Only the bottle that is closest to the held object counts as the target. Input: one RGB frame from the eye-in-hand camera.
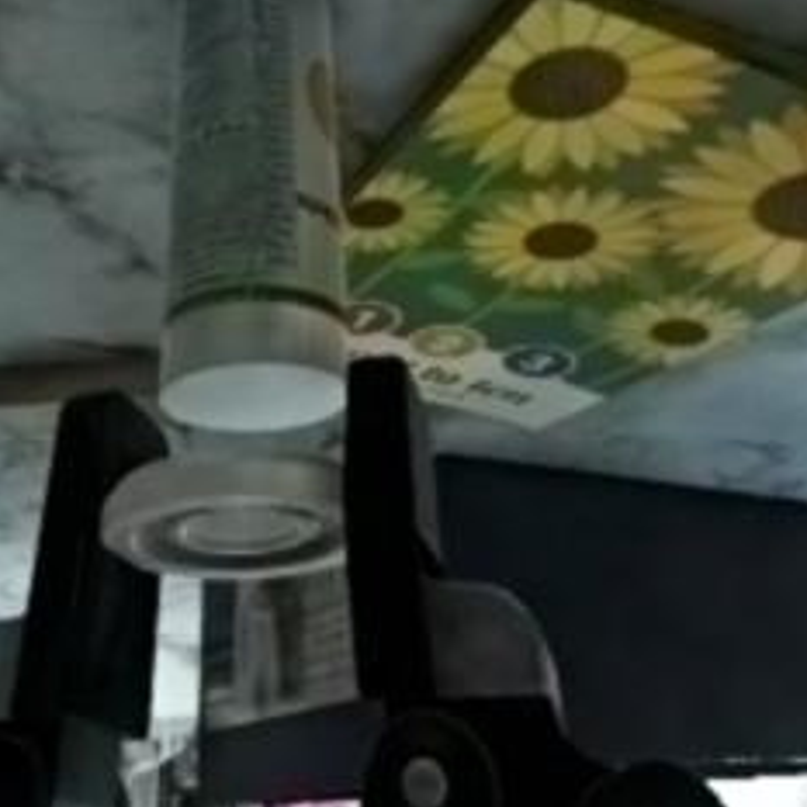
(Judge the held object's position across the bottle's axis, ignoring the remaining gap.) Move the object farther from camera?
Yes
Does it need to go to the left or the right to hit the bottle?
right
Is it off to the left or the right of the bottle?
left
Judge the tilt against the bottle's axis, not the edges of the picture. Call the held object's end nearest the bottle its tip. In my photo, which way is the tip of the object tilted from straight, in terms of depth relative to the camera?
Away from the camera
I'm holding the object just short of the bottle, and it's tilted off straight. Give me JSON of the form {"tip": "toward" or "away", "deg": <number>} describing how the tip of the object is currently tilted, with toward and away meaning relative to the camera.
{"tip": "away", "deg": 3}
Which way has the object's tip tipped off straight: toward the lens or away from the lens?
Away from the lens, by 3°.
